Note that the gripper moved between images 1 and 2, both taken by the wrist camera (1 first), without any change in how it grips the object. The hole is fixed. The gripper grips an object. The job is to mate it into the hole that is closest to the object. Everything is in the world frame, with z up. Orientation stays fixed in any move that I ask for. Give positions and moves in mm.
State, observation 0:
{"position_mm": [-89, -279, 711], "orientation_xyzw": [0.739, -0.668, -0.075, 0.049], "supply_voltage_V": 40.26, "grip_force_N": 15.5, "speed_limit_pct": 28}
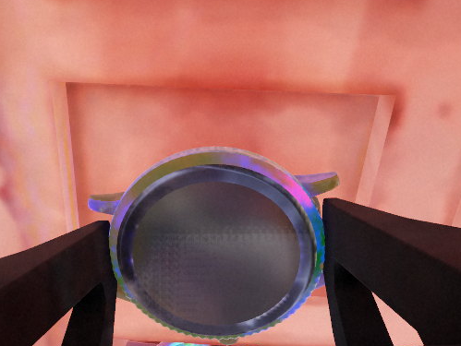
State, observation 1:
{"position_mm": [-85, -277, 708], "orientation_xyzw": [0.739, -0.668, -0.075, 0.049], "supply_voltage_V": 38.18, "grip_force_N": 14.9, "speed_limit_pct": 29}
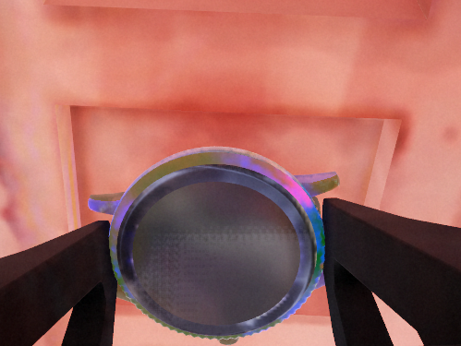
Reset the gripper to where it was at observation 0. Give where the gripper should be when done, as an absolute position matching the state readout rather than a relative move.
[-89, -279, 711]
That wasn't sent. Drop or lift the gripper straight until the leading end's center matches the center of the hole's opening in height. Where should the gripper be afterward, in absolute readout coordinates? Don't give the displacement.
[-85, -277, 701]
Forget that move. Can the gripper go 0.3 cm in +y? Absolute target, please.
[-85, -274, 708]
